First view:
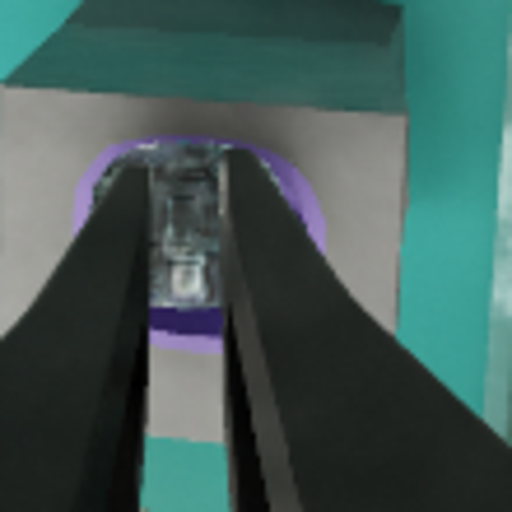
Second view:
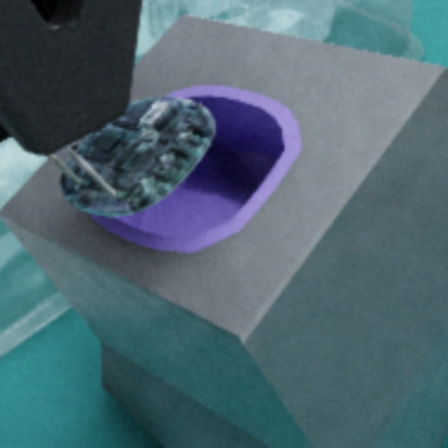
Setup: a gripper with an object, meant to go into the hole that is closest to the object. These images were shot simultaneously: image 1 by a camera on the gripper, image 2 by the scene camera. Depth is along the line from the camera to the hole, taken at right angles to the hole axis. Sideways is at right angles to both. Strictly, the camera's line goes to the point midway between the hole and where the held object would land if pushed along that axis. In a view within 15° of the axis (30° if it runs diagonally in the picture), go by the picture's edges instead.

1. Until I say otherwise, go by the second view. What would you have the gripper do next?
Swing the object's tail end 2° to the right and 6° toward the viewer, pivoting on its leading end. Move the object 6 mm to the right and 3 mm away from the viewer. Then slide it straight in.
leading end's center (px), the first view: (186, 224)
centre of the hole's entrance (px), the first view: (194, 245)
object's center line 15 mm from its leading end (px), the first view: (186, 283)
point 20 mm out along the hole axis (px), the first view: (175, 322)
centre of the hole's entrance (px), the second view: (189, 161)
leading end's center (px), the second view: (137, 155)
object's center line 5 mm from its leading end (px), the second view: (118, 129)
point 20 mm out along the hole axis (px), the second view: (126, 61)
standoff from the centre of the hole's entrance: 8 mm
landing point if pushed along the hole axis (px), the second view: (163, 194)
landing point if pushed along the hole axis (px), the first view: (193, 198)

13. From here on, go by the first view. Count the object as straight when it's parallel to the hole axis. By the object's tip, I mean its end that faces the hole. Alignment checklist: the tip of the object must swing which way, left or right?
right
